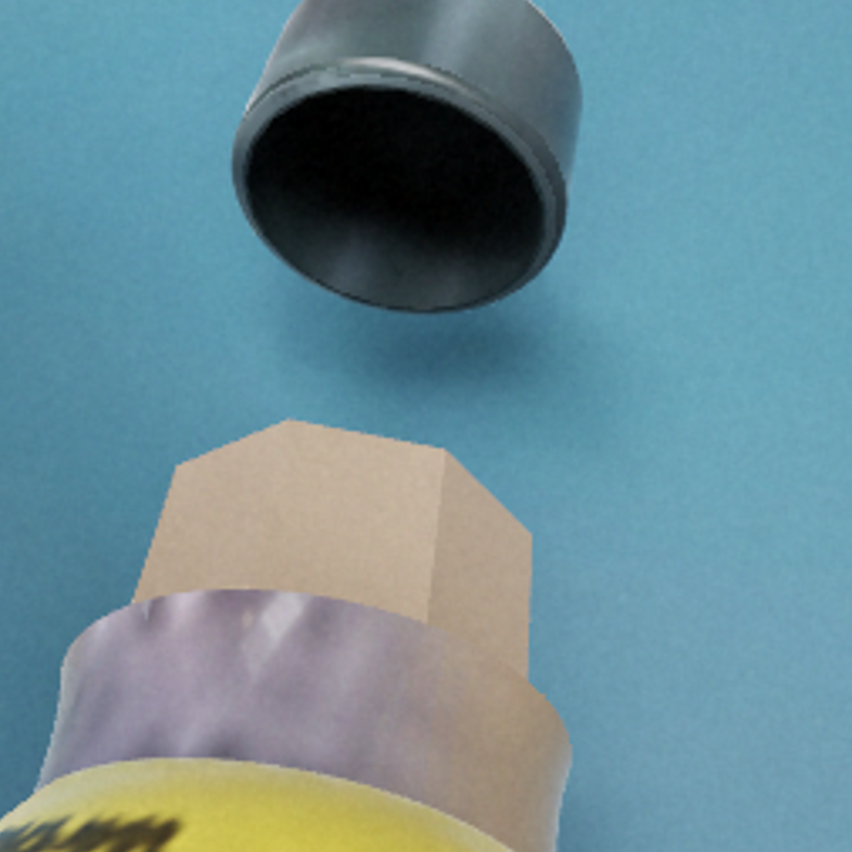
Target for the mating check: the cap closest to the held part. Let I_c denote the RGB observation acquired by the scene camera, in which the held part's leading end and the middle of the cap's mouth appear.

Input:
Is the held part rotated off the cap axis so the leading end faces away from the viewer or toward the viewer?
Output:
away

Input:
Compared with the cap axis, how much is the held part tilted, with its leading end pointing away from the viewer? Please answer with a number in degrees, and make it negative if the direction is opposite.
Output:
+6

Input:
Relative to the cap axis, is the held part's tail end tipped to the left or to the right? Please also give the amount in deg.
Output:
right, 4°

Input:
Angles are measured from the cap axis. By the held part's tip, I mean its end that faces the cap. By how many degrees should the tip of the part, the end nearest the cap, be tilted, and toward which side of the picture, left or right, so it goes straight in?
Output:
4° to the right

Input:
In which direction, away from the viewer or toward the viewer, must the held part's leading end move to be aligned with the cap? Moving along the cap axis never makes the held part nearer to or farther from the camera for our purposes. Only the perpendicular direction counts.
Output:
away

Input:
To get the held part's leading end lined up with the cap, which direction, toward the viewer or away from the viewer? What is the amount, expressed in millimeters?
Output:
away, 2.0 mm
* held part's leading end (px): (345, 541)
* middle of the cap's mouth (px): (391, 208)
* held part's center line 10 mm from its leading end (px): (320, 685)
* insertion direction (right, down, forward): [0.23, -0.70, 0.67]
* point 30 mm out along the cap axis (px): (302, 507)
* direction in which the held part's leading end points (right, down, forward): [0.14, -0.65, 0.74]
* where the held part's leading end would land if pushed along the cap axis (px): (434, 202)
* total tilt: 7°
